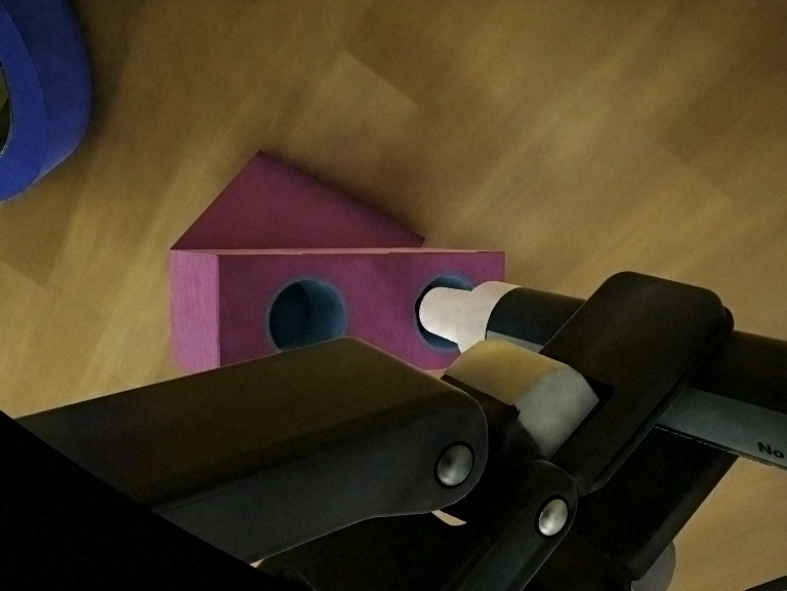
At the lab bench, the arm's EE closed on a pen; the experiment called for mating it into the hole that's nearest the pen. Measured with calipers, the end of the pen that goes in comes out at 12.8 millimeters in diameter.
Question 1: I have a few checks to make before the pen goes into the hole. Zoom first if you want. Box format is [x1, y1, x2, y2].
[280, 130, 580, 430]
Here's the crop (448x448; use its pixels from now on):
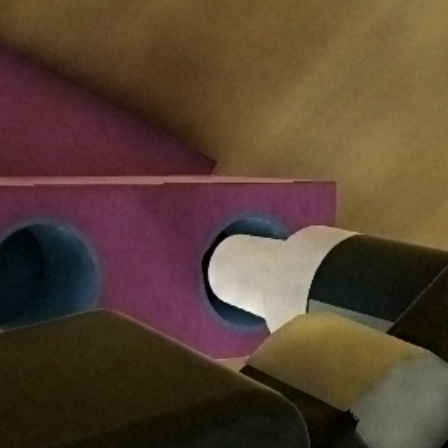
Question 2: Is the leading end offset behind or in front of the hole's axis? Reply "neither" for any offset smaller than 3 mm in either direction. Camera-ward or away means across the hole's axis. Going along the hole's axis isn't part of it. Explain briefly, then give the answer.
Leading end at [210, 261], hole at [250, 272]
Gap along the axis ≈ 6.5 mm
Pushed straight in, it lands at [189, 258]
Its miss has a component of 63.3 px toward the viewer
Scale that way ≈ 5.21 px/mm
Offset = 63.3 / 5.21 = 12.1 mm
So: In front
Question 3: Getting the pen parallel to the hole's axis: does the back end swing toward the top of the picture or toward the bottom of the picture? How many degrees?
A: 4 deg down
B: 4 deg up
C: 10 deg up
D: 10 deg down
B
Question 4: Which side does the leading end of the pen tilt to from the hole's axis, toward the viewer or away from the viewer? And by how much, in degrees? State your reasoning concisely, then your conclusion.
Leading end at [210, 261]
30 mm back along its center line: [349, 299]
If it were straight, that would be at [327, 281]
The difference has a component of 26.7 px away from the viewer
At about 5.96 px/mm, that's 26.7 / 5.96 = 4.5 mm
Its back end leans asin(4.5 / 30) = 9° that way, so its leading end points toward the viewer
So: 9 deg toward
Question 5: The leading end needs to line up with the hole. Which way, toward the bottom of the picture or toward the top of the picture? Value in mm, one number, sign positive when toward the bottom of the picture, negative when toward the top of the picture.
0.6
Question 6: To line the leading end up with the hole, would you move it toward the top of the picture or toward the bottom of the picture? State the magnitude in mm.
0.6 mm down
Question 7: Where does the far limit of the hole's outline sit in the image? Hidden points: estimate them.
[294, 280]
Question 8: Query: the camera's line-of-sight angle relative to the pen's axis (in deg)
40
